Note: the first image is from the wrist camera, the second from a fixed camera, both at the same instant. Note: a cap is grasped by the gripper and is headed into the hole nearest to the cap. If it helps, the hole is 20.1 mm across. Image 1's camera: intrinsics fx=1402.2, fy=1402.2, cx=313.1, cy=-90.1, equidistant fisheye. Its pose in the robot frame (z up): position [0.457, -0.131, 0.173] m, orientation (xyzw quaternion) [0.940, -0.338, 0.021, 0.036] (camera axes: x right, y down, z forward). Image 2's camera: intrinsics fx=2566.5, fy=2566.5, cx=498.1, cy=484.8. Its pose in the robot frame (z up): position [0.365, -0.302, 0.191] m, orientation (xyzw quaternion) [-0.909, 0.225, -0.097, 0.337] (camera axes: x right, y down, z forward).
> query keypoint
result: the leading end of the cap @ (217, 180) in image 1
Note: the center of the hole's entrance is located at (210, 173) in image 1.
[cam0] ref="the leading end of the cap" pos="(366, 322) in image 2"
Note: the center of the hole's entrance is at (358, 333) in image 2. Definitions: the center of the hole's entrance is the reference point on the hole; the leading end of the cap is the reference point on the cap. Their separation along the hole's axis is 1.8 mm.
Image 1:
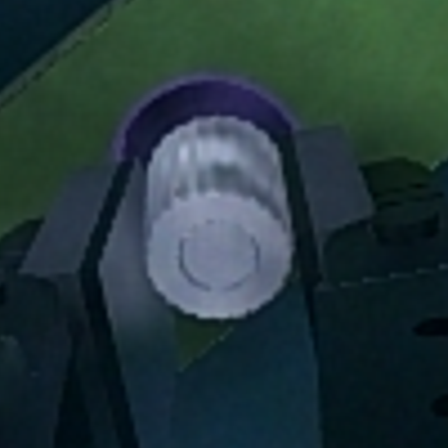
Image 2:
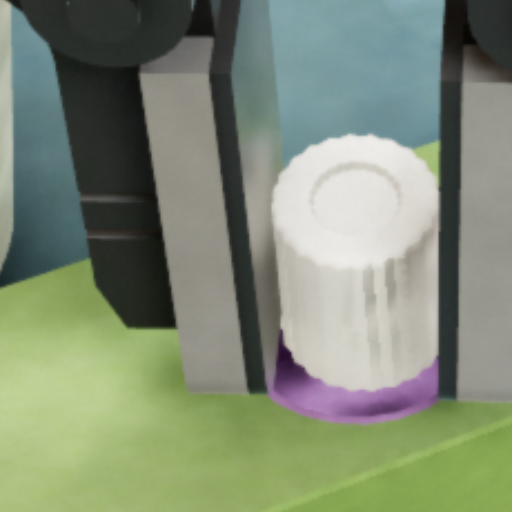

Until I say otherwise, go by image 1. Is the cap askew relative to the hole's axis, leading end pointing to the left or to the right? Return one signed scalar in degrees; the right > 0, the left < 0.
-0.1
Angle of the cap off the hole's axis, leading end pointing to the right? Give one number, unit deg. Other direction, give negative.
-0.1
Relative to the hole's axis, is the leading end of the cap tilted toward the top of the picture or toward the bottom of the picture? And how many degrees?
10.0° up
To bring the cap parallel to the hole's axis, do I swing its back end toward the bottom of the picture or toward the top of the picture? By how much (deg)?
10.0° up
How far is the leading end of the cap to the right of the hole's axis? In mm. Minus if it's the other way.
0.8
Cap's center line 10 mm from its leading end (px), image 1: (218, 221)
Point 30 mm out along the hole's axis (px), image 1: (207, 256)
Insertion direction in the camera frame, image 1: [-0.06, -0.05, 1.00]
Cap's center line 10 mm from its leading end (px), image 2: (360, 255)
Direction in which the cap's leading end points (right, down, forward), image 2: [0.01, 0.52, 0.86]
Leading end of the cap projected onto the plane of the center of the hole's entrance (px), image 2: (366, 336)
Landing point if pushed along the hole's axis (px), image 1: (218, 176)
